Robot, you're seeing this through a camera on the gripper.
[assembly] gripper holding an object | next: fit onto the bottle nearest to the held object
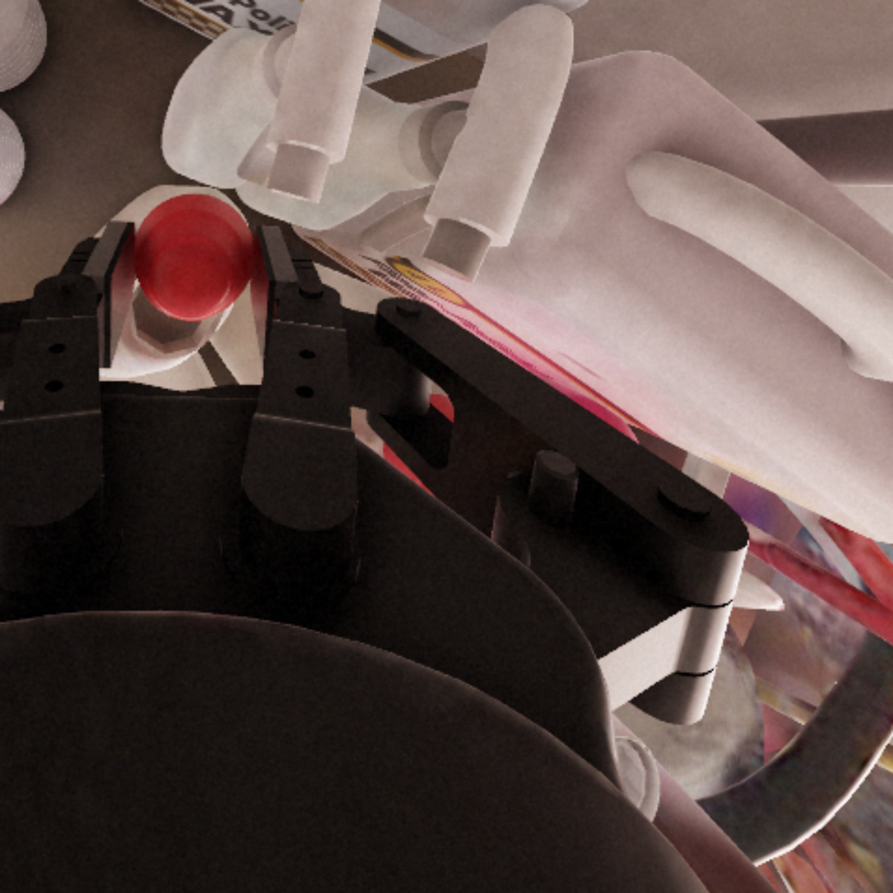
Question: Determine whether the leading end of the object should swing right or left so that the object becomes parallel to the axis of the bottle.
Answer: Left
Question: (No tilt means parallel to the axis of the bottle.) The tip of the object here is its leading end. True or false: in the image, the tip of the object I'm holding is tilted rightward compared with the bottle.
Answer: True
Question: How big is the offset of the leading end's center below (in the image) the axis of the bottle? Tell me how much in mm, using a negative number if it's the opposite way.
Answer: -17.7
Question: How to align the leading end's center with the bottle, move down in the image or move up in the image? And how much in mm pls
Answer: 17.7 mm down
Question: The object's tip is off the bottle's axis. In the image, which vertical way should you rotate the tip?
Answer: Down
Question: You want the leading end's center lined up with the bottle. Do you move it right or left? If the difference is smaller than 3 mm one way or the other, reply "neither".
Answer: Left
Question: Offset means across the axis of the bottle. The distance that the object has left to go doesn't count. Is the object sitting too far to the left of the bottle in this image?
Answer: No
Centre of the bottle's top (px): (174, 310)
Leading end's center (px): (194, 254)
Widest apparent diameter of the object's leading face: 123 px
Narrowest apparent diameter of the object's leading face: 121 px
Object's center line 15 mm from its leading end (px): (192, 265)
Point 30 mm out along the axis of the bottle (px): (188, 338)
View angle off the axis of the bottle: 15°
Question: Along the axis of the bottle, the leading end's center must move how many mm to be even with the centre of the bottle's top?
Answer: Unclear from nearly end-on: probably 1 to 20 mm. A side view would settle it.
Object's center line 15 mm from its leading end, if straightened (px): (202, 262)
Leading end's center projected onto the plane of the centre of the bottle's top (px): (189, 249)
